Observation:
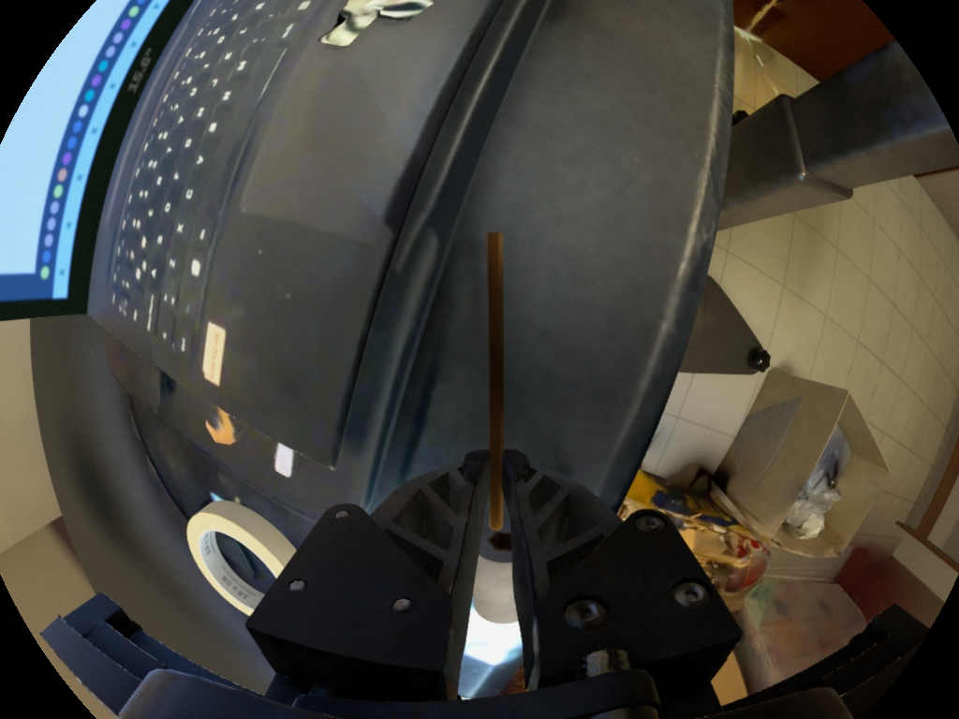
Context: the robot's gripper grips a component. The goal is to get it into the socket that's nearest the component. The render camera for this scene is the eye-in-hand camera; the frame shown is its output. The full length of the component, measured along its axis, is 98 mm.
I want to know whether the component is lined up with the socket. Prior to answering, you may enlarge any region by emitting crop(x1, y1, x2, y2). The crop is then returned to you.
crop(390, 440, 540, 590)
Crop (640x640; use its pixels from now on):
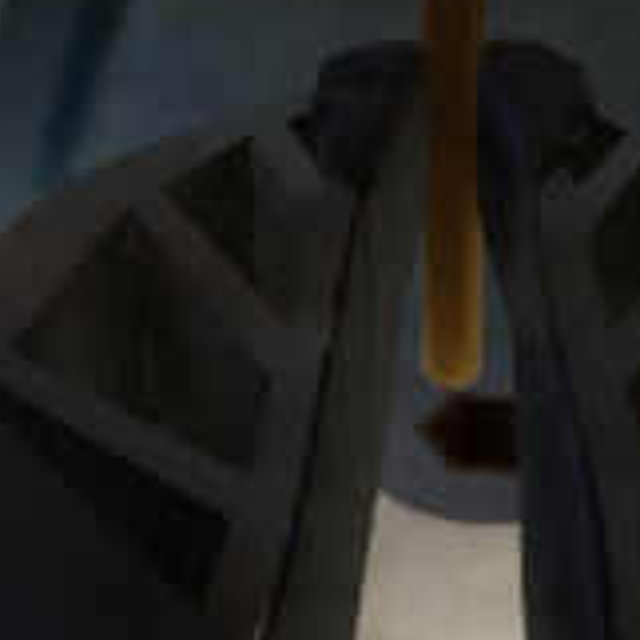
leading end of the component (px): (452, 371)
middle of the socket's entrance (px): (491, 433)
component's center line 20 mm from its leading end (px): (453, 168)
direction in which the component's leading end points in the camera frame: [0.02, 0.98, 0.17]
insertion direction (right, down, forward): [0.01, 0.98, 0.18]
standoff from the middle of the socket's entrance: 8.1 mm
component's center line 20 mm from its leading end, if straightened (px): (453, 168)
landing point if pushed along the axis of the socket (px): (451, 445)
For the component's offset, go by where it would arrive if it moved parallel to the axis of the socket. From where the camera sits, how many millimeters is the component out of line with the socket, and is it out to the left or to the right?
3.4 mm, to the left
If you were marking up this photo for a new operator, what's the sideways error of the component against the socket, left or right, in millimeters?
Left, 3.4 mm
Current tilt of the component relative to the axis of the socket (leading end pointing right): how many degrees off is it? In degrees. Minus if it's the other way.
0
